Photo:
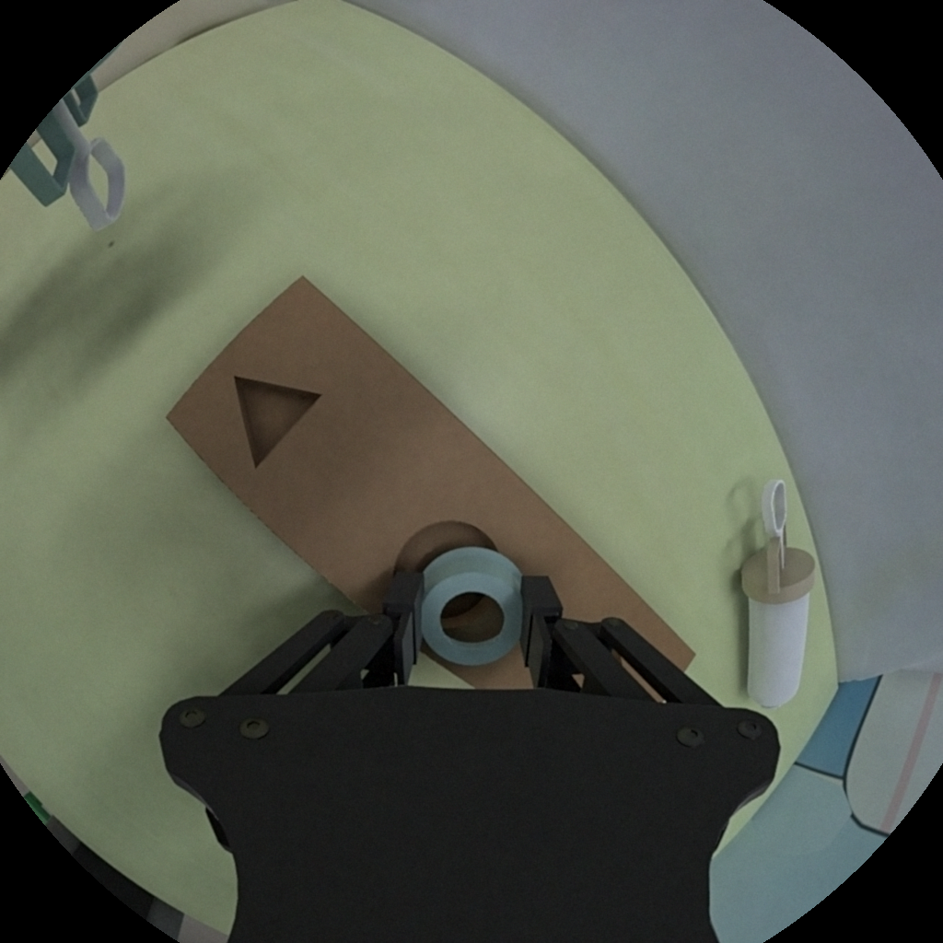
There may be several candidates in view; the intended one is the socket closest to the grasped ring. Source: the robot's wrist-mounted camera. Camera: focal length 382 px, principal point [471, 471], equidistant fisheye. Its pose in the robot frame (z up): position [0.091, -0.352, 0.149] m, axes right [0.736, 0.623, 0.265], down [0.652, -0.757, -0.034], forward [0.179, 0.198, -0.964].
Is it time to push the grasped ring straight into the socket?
No. Swing the grasped ring's back end 15 degrees to the right and 4 degrees toward the top of the picture, pivoting on its leading end. Shift the grasped ring 5.7 mm to the left and 7.1 mm toward the top of the picture. Then push it straight in.
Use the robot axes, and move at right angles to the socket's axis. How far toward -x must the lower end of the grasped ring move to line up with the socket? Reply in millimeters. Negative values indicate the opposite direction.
8.9
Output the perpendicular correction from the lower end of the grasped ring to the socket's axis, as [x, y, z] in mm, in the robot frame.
[-8.9, 1.8, 0.0]
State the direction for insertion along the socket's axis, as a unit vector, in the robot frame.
[0.00, 0.00, -1.00]
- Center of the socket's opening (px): [449, 576]
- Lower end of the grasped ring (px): [471, 601]
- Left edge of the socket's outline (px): [393, 578]
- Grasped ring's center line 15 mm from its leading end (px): [472, 620]
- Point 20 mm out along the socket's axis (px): [465, 592]
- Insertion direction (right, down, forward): [-0.26, 0.03, 0.96]
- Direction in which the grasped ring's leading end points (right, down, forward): [-0.01, -0.04, 1.00]
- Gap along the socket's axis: 6.4 mm
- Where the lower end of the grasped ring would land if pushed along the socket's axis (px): [466, 595]
